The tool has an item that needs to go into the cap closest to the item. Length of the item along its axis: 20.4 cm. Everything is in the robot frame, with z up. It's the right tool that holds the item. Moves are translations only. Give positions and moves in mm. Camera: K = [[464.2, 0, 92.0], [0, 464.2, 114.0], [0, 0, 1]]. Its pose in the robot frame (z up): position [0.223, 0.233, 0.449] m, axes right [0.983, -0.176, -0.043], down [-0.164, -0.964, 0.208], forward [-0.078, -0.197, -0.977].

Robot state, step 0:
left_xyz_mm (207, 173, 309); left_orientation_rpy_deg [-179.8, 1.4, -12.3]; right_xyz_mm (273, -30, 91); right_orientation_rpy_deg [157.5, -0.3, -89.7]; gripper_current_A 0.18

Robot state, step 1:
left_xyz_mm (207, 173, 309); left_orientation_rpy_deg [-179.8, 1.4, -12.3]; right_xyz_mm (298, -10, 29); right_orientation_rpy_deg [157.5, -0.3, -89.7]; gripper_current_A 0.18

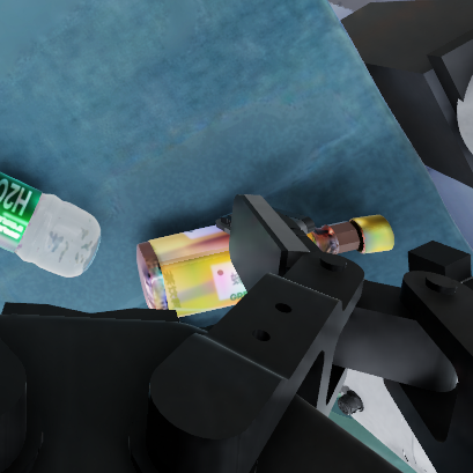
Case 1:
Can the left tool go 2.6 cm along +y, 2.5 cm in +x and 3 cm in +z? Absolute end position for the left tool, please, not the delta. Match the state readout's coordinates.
(232, 199, 339)
